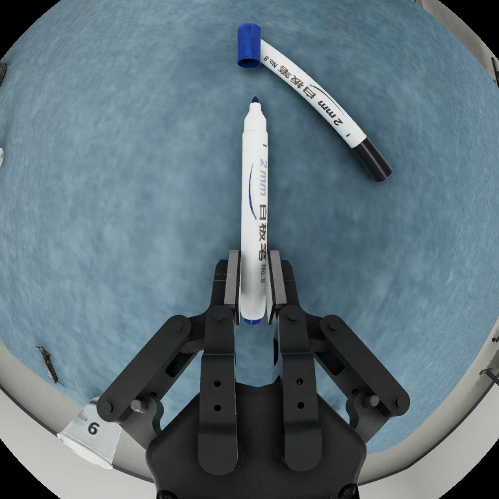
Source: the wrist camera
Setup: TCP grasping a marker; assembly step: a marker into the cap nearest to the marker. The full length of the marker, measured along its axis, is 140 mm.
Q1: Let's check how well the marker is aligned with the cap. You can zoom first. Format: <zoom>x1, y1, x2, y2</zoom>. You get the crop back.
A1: <zoom>200, 30, 330, 160</zoom>
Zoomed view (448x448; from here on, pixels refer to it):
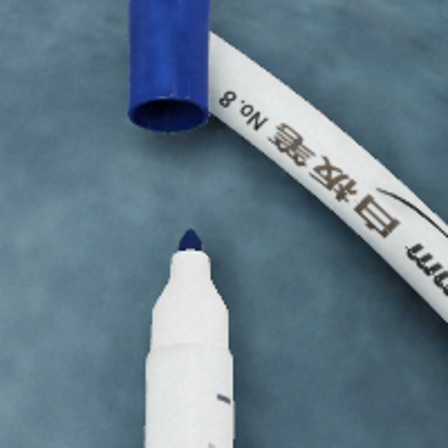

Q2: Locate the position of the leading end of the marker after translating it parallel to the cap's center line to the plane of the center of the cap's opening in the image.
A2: (190, 120)

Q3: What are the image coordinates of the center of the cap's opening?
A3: (168, 115)

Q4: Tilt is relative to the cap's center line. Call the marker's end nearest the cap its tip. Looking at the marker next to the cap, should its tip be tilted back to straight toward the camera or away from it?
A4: Its tip should be tilted back toward the camera.

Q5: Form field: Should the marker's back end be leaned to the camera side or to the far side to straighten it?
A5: The back end should be leaned 10° to the far side.

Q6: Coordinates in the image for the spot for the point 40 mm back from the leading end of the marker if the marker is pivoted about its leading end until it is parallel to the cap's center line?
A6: (189, 441)

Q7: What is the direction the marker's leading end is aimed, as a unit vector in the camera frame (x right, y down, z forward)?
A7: [0.01, -0.99, -0.16]

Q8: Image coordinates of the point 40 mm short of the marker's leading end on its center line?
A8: (189, 434)

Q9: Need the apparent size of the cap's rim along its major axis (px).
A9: 72 px

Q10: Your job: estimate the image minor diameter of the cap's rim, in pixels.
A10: 32 px

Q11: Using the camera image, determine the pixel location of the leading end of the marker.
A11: (190, 231)

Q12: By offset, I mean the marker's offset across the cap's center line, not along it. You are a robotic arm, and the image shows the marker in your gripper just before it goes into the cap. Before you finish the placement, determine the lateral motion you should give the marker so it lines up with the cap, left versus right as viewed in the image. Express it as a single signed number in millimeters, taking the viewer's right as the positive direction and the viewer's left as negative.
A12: -4.0 mm

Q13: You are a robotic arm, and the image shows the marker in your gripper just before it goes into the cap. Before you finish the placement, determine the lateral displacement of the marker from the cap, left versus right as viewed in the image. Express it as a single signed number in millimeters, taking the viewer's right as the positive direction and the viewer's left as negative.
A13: +4.0 mm

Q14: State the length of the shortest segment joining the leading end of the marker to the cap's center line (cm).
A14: 0.44 cm
